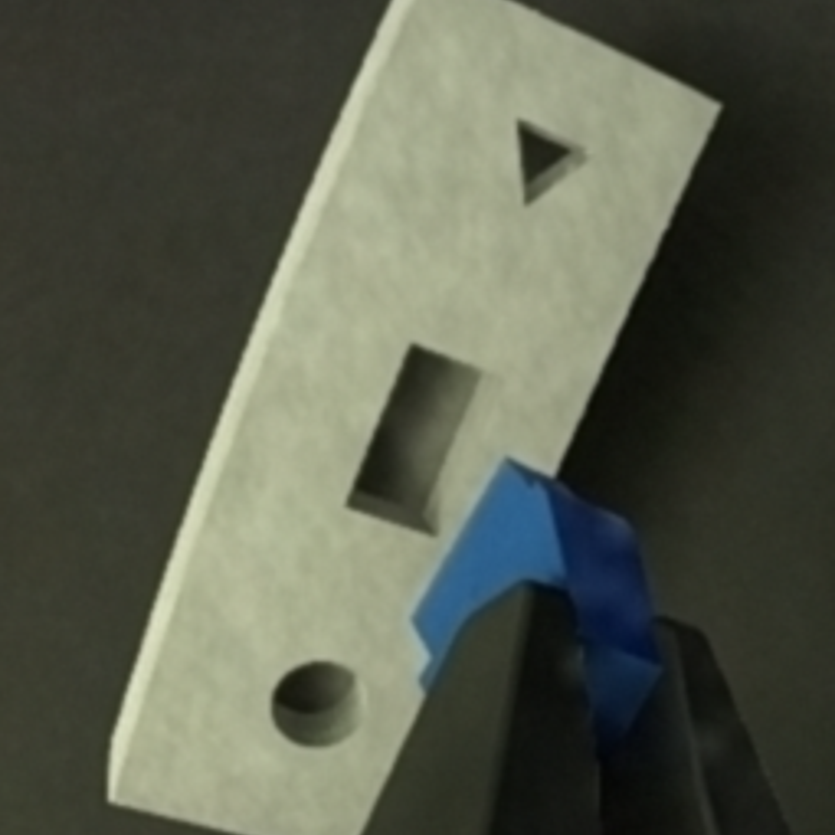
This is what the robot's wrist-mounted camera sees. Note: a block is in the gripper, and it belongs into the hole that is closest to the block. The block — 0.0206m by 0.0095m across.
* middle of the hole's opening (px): (424, 442)
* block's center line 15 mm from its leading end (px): (542, 632)
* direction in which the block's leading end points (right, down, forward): [-0.37, -0.49, 0.79]
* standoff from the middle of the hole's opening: 7.10 cm
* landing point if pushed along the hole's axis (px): (372, 383)

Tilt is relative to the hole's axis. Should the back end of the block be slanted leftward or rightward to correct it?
It should be slanted leftward.

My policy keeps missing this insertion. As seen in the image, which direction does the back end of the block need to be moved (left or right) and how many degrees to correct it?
Left, 5 degrees

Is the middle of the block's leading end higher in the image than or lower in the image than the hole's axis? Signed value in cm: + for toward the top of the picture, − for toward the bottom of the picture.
0.96

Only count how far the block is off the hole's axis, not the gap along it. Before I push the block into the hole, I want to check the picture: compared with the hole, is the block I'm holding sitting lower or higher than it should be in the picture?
higher

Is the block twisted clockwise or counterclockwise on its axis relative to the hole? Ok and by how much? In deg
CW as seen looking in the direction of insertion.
6 deg clockwise

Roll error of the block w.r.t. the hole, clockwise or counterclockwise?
clockwise

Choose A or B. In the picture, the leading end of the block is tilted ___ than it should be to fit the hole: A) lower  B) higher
B

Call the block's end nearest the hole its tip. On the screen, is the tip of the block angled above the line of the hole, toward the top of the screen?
Yes

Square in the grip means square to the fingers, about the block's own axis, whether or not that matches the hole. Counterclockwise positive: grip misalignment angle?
-5°

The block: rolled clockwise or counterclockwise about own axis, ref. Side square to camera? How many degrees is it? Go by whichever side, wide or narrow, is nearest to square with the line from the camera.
28 deg counterclockwise
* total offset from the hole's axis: 1.21 cm
